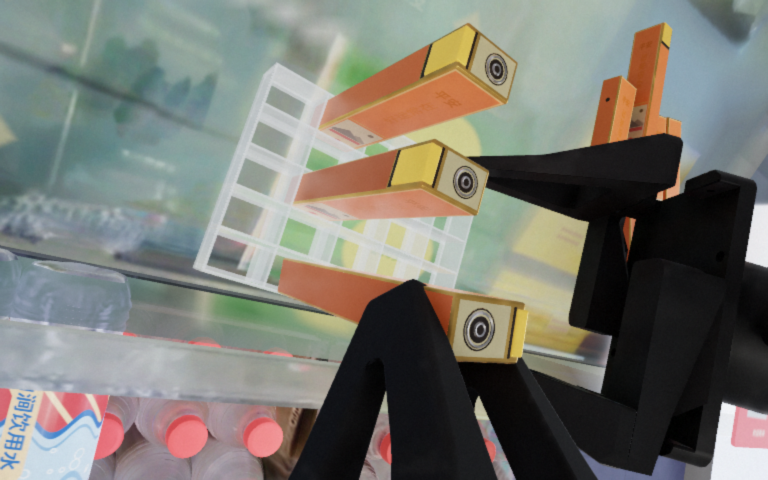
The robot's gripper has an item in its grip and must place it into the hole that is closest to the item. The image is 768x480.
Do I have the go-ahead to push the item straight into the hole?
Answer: No. Roll the item 9° clockwise, as seen from its rear end. Then guide it straight in.
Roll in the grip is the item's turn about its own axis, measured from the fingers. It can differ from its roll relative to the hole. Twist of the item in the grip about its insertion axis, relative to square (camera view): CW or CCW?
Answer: CCW
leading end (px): (305, 278)
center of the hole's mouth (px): (297, 275)
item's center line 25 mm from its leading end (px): (340, 288)
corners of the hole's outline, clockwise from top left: (278, 248), (326, 264), (315, 301), (265, 286)
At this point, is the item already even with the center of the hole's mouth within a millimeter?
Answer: no
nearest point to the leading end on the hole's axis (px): (305, 277)
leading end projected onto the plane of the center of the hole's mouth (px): (297, 276)
